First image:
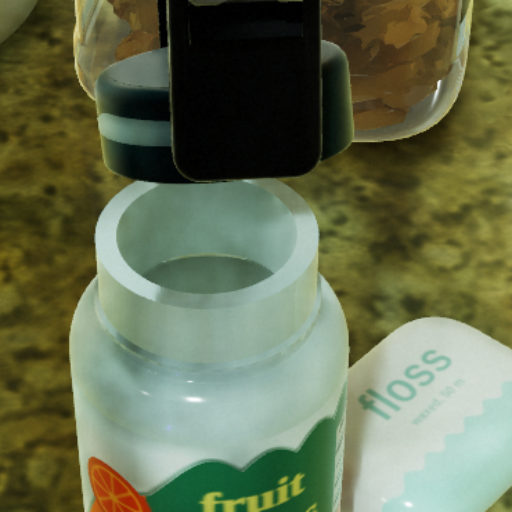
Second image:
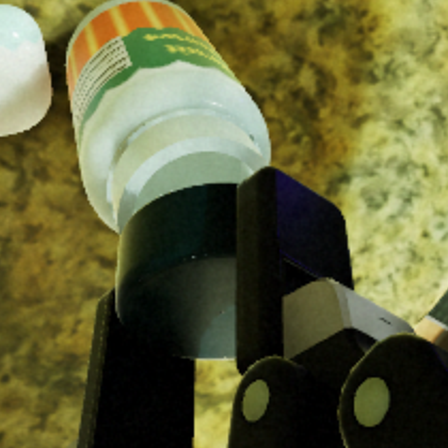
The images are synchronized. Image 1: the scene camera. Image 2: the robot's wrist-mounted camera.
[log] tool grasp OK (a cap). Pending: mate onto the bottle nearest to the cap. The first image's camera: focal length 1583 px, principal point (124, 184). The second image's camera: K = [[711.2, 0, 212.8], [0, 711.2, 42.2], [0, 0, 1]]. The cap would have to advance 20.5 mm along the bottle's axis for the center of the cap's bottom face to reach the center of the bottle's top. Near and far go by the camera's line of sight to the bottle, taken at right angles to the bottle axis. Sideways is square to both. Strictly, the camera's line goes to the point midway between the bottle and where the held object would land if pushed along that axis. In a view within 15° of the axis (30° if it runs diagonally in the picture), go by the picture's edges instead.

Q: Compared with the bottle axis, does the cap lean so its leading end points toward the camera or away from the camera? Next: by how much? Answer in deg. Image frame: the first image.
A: toward, 23 deg
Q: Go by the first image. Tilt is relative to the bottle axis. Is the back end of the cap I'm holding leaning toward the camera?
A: No.
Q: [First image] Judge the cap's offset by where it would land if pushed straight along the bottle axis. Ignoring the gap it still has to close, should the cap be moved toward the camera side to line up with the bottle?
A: No
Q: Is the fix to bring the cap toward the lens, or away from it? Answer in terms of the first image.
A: Away from the lens, 3 mm.
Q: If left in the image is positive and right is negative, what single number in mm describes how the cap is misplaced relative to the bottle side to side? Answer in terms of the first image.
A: -4 mm
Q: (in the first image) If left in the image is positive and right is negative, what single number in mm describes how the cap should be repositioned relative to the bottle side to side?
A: +4 mm
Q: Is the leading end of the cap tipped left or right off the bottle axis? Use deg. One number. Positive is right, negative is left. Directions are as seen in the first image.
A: 6
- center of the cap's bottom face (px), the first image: (228, 147)
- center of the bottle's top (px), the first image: (206, 231)
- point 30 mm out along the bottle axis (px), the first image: (204, 89)
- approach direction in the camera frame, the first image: [0.04, 0.77, 0.63]
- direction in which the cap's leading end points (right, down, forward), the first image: [0.12, 0.95, 0.27]
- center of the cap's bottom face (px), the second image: (218, 245)
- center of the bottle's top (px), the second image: (199, 211)
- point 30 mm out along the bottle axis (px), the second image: (235, 293)
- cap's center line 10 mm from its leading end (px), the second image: (221, 290)
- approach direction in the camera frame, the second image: [-0.25, -0.31, 0.92]
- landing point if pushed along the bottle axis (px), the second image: (196, 194)
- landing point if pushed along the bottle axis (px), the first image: (228, 243)
